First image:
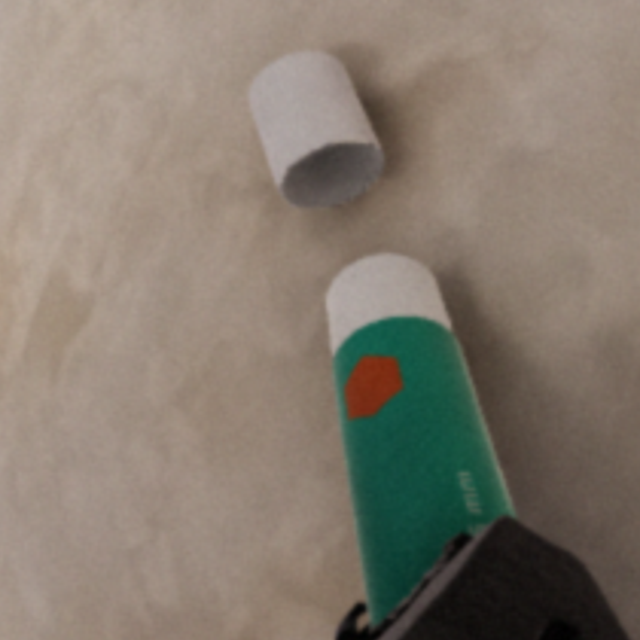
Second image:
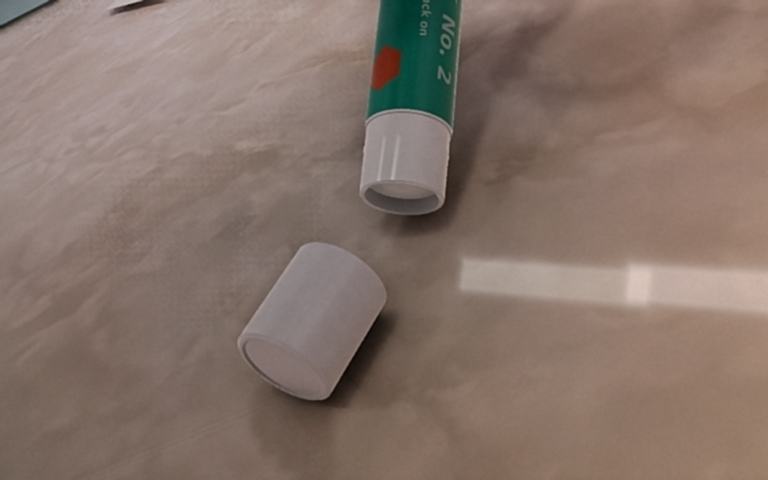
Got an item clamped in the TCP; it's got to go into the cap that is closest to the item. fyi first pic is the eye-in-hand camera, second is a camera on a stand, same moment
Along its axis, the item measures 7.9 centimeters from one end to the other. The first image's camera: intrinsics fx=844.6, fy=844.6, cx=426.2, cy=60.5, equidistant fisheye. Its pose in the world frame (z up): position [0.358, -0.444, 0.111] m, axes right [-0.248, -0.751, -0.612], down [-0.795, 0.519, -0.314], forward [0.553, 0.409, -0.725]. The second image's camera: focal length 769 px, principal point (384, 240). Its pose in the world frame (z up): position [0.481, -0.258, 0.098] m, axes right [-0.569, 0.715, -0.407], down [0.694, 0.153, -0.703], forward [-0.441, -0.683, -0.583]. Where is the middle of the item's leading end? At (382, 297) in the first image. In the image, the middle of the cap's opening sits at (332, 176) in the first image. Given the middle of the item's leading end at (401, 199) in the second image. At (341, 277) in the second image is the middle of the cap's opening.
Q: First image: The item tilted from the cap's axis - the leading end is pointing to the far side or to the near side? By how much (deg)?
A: 26° to the far side

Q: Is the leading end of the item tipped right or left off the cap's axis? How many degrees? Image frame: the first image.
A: 6° right

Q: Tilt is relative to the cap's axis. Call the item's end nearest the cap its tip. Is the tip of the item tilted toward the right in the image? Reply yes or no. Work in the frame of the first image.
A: yes

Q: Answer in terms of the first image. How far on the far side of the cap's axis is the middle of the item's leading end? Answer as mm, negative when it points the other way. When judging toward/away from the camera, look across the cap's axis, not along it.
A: 2

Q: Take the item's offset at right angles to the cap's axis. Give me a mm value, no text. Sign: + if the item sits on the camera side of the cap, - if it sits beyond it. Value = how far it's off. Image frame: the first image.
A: -2
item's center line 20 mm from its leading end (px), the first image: (401, 384)
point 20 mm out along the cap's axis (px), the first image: (371, 273)
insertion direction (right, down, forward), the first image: [-0.37, -0.70, 0.61]
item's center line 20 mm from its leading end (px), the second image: (410, 114)
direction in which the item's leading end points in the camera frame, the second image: [-0.10, 0.94, -0.34]
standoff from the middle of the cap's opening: 24 mm
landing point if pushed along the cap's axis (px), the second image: (348, 283)
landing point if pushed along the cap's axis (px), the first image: (335, 181)

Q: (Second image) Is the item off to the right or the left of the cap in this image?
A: The right

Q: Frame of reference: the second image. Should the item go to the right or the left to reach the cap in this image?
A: The left

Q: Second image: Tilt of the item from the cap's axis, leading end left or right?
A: right

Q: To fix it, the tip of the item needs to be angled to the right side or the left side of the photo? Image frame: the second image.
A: It needs to be angled to the left side.
